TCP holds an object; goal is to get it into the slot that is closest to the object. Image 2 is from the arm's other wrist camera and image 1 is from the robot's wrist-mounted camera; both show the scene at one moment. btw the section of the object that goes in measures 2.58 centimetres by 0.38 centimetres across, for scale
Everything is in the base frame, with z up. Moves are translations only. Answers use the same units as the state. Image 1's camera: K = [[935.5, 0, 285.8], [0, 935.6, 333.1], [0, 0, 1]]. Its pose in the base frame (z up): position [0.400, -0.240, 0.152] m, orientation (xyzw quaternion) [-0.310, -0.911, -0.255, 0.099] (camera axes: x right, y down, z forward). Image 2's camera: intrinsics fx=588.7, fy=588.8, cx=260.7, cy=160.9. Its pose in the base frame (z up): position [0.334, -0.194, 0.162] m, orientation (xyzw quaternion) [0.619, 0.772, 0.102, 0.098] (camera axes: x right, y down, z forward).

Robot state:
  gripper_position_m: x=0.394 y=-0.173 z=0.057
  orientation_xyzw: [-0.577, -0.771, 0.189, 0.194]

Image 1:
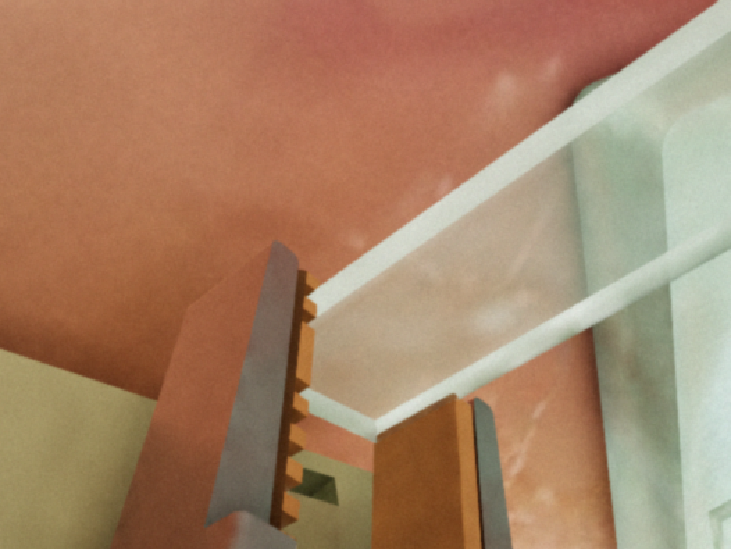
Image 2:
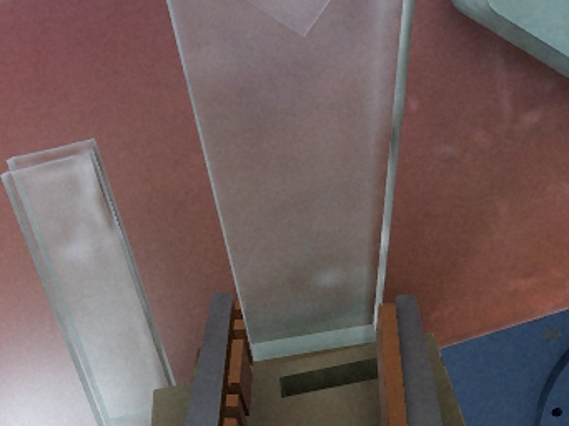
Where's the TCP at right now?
x=0.394 y=-0.173 z=0.057
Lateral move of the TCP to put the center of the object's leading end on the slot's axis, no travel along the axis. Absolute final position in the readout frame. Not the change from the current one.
x=0.393 y=-0.171 z=0.057
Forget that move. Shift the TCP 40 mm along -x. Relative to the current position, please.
x=-0.040 y=0.000 z=0.000
